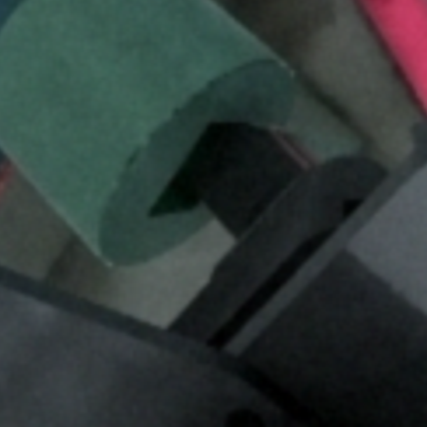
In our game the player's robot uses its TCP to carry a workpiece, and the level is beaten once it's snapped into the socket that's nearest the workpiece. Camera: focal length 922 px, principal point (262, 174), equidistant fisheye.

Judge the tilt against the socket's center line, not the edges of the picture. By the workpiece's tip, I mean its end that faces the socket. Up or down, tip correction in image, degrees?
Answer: Down 4°
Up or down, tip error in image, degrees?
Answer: Up 4°
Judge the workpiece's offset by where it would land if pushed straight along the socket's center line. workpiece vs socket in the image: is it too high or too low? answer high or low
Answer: high
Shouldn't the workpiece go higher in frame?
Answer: No
